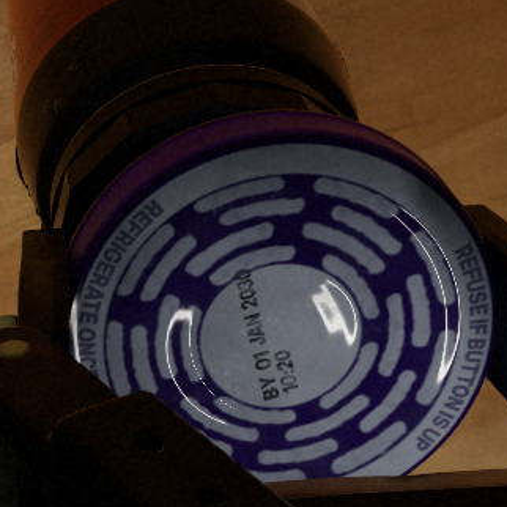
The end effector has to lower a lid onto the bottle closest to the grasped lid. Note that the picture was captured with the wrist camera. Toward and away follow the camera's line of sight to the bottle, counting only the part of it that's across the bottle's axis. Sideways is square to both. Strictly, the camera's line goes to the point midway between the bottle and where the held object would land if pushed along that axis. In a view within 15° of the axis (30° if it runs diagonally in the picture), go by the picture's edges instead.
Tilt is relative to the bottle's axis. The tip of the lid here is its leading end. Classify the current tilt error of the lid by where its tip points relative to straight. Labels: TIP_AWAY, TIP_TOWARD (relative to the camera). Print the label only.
TIP_AWAY
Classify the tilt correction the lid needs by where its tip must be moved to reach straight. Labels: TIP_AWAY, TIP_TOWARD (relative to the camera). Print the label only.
TIP_TOWARD
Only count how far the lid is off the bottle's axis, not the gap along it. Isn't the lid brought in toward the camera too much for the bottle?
Yes
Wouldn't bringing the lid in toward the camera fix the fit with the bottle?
No
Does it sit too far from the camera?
No.
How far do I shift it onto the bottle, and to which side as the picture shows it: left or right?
3.6 mm to the left
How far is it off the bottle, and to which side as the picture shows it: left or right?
3.6 mm to the right
